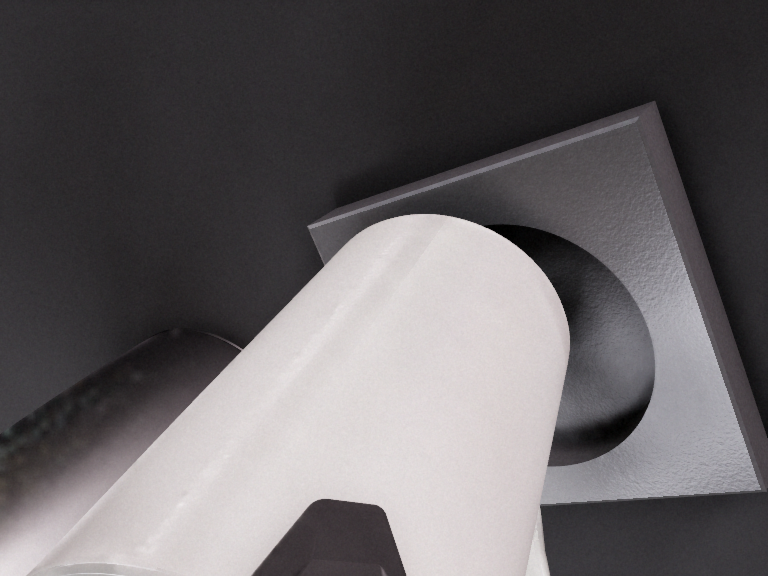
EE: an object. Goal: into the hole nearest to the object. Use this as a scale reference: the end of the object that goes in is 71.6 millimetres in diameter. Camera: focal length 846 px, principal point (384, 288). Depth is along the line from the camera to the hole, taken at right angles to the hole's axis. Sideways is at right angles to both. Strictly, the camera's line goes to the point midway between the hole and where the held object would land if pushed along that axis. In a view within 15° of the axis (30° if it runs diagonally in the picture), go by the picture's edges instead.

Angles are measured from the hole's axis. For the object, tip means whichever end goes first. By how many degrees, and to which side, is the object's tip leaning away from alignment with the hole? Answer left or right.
10 degrees, left
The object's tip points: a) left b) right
a
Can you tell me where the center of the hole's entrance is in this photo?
(517, 351)
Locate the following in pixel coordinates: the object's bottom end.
(444, 322)
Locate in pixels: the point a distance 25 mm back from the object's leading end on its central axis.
(416, 376)
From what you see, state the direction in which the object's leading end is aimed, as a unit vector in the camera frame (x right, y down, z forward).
[0.35, -0.53, 0.78]
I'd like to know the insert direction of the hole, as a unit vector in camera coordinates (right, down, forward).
[0.47, -0.39, 0.79]
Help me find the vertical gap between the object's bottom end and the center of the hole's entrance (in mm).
9
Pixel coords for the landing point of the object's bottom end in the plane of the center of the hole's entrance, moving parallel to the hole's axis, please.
(457, 309)
